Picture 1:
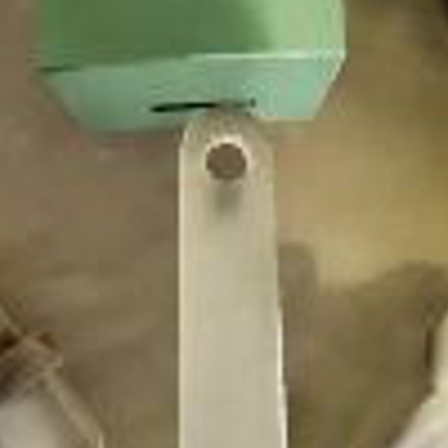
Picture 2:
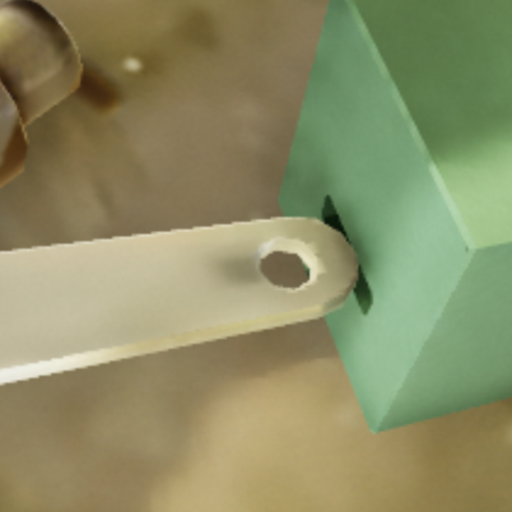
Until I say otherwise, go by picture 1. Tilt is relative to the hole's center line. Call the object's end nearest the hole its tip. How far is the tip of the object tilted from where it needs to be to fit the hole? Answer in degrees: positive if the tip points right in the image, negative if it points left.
+2°
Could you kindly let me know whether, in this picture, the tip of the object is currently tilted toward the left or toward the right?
The tip is tilted toward the right.
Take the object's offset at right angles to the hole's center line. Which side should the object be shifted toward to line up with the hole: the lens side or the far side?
the far side
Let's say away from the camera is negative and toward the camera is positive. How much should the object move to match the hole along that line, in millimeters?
-4 mm
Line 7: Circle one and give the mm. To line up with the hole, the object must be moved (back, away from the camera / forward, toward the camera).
Back, away from the camera, 4 mm
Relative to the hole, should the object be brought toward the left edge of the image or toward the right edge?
It should be brought toward the left edge.
